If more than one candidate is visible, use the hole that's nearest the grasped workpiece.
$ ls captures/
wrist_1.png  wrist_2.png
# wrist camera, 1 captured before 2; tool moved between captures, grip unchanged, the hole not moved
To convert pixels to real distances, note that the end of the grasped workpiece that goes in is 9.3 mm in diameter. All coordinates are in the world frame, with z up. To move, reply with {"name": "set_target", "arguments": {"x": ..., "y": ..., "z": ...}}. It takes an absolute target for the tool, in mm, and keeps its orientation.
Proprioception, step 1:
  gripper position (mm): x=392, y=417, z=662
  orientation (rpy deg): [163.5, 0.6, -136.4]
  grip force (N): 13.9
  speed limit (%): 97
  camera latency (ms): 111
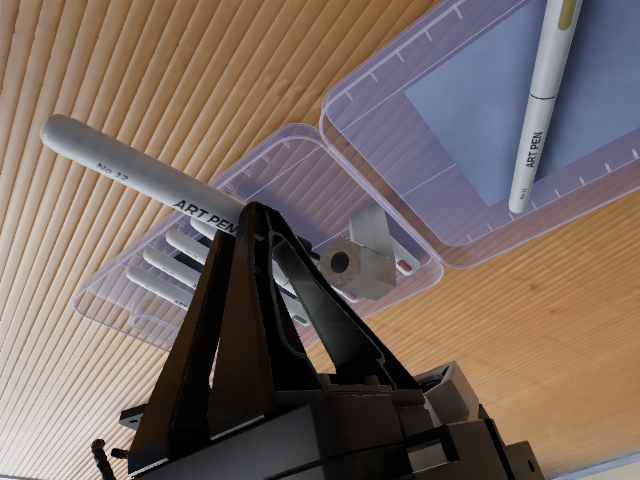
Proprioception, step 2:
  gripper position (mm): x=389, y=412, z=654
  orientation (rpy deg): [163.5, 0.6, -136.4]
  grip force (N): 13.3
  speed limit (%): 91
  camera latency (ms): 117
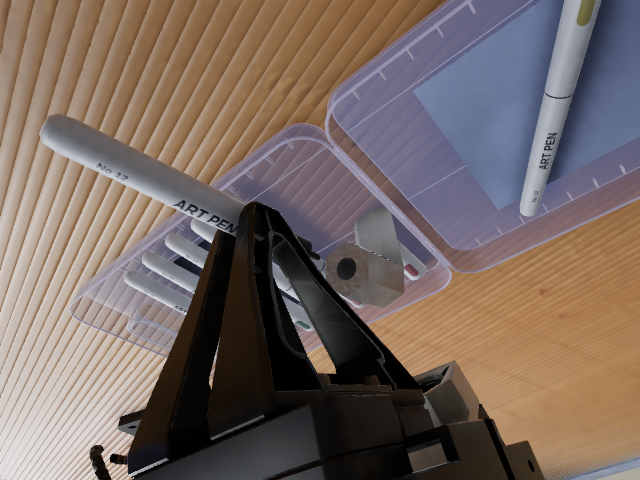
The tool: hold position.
{"name": "set_target", "arguments": {"x": 389, "y": 412, "z": 654}}
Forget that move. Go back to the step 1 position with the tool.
{"name": "set_target", "arguments": {"x": 392, "y": 417, "z": 662}}
